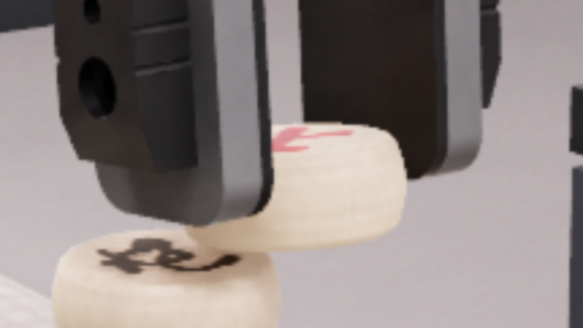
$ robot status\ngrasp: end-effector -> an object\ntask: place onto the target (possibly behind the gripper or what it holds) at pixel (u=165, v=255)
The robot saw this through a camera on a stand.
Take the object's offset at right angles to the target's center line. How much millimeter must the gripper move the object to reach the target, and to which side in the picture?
13.8 mm to the left
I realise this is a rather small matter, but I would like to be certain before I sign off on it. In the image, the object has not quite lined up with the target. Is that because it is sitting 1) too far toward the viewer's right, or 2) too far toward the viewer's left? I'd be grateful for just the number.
1
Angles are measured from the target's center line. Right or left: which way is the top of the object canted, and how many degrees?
Left, 3 degrees
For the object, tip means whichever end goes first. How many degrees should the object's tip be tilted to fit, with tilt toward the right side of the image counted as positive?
-3°
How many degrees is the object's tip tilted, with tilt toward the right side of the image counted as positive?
3°
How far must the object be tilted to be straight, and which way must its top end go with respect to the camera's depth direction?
4 degrees, top end toward the camera
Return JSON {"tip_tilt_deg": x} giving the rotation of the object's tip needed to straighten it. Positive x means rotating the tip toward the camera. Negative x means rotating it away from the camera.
{"tip_tilt_deg": -4}
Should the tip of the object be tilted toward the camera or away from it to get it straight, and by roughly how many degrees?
Away from the camera, 4°
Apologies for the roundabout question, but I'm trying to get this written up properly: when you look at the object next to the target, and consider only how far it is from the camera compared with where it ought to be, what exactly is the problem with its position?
It's too far from the camera
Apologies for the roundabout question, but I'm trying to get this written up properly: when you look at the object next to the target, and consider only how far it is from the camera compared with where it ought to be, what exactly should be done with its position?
Move it closer to the camera
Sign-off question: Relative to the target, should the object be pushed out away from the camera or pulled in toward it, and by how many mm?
In toward the camera, 2.7 mm
